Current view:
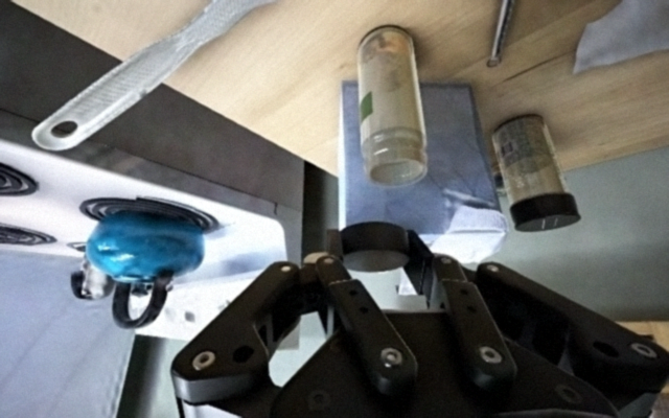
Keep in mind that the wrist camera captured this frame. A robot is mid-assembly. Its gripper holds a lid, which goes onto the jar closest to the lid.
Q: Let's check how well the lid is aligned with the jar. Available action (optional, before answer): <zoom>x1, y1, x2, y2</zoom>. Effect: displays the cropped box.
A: <zoom>280, 120, 450, 290</zoom>
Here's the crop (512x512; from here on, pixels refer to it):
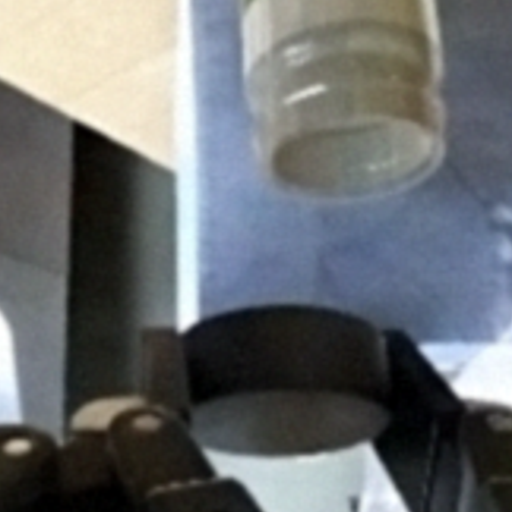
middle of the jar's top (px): (349, 164)
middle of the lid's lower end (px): (276, 350)
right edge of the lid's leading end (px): (385, 343)
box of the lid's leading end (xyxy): [172, 303, 384, 388]
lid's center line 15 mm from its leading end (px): (281, 423)
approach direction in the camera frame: [-0.01, -0.93, 0.36]
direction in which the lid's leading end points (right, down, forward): [0.01, -0.87, 0.49]
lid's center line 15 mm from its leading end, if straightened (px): (281, 426)
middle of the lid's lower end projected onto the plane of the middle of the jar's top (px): (267, 190)
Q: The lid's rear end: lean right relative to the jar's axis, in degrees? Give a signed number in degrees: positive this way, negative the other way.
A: 1
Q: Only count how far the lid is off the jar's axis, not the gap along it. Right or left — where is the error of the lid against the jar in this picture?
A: Left
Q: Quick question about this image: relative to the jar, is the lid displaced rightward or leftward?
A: It's displaced leftward.
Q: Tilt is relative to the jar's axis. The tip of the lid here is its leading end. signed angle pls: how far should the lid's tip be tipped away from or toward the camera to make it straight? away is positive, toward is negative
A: -8°
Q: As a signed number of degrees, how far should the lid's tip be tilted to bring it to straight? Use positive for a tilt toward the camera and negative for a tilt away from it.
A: +8°
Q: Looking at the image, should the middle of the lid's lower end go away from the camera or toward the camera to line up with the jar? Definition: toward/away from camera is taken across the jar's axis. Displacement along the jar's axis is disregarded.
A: toward
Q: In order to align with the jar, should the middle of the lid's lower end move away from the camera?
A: no
